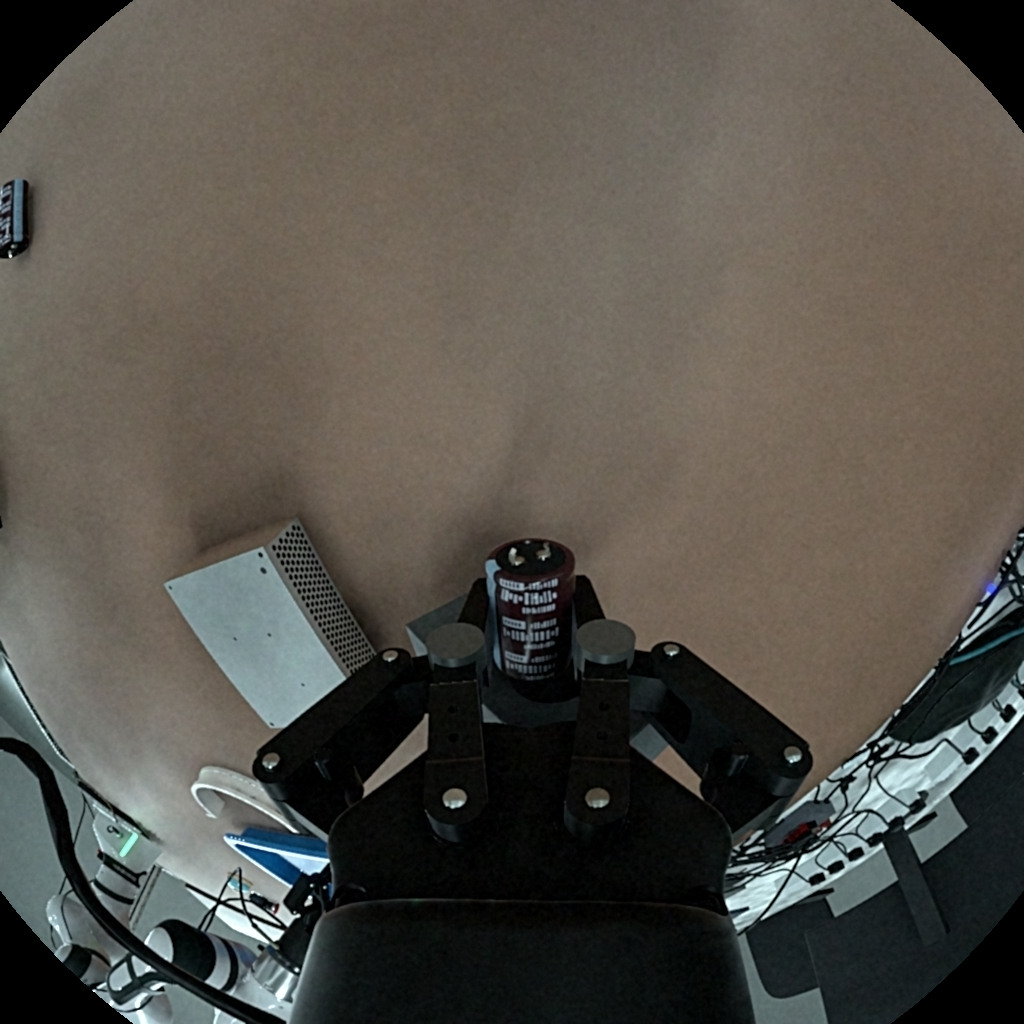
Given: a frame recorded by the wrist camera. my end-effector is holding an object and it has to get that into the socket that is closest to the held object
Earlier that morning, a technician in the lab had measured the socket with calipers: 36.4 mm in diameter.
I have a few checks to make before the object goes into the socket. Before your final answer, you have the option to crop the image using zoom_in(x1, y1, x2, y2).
zoom_in(460, 490, 710, 740)
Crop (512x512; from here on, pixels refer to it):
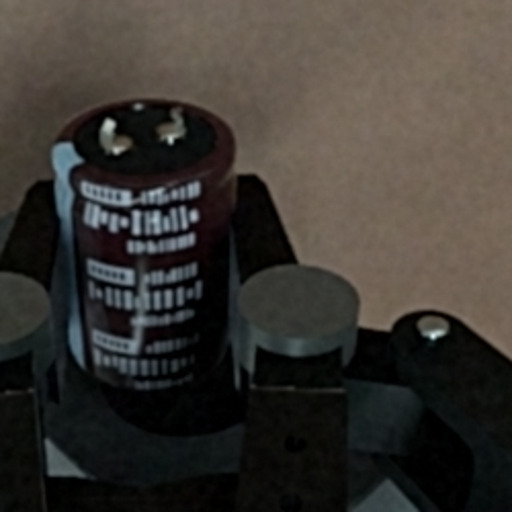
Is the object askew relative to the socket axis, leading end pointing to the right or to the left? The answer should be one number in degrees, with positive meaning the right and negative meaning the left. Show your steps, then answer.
Leading end at [150, 338]
50 mm back along its center line: [143, 117]
If it were straight, that would be at [110, 121]
The difference has a component of 33.3 px to the right
At about 5.91 px/mm, that's 33.3 / 5.91 = 5.6 mm
Its rear end leans asin(5.6 / 50) = 6° that way, so its leading end points to the left
So: -6
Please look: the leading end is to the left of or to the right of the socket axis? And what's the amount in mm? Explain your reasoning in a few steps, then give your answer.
Leading end at [150, 338], socket at [192, 367]
Gap along the axis ≈ 4.8 mm
Pushed straight in, it lands at [153, 355]
Its miss has a component of 36.1 px to the left
Scale that way ≈ 5.03 px/mm
Offset = 36.1 / 5.03 = 7.2 mm
So: left, 7.2 mm
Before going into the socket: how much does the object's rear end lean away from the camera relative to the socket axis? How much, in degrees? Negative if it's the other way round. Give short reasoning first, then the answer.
Leading end at [150, 338]
50 mm back along its center line: [143, 117]
If it were straight, that would be at [110, 121]
The difference has a component of 0.2 px further from the camera
At about 2.81 px/mm, that's 0.2 / 2.81 = 0.1 mm
Its rear end leans asin(0.1 / 50) = 0° that way
So: 0
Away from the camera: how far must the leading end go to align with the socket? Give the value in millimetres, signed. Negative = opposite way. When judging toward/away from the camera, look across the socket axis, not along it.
-5.3
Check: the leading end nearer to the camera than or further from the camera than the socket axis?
further
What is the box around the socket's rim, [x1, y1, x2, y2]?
[101, 307, 284, 436]
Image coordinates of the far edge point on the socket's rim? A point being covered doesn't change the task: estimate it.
[181, 309]
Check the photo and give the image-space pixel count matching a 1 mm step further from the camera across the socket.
3.5
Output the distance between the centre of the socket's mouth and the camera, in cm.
18.1 cm
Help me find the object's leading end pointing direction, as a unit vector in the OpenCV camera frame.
[0.05, 0.92, 0.40]
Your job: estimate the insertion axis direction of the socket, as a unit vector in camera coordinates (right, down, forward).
[0.16, 0.90, 0.40]
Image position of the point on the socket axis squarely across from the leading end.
[189, 350]
